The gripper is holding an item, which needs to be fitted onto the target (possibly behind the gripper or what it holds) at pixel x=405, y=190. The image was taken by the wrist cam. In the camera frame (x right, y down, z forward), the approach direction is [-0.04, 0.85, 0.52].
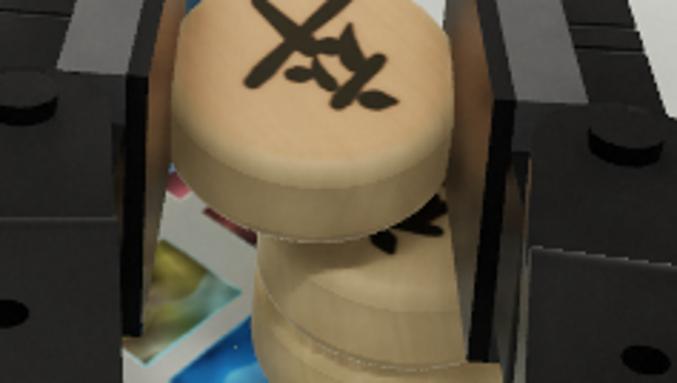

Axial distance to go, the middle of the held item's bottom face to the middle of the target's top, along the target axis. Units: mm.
5 mm
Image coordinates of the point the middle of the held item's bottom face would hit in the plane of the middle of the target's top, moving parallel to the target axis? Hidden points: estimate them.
(304, 180)
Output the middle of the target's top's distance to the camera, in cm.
17.9 cm
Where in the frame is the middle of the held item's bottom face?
(308, 138)
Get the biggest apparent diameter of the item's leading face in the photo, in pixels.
289 px
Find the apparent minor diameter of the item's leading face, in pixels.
211 px
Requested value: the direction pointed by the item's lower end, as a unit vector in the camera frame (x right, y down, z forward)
[-0.01, 0.79, 0.61]
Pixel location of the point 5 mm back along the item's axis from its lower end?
(311, 98)
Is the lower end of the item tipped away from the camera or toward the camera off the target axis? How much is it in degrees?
away, 6°
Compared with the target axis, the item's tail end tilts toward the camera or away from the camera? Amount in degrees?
toward, 6°
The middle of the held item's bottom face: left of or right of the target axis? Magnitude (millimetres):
left, 9 mm
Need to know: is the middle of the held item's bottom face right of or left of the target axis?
left
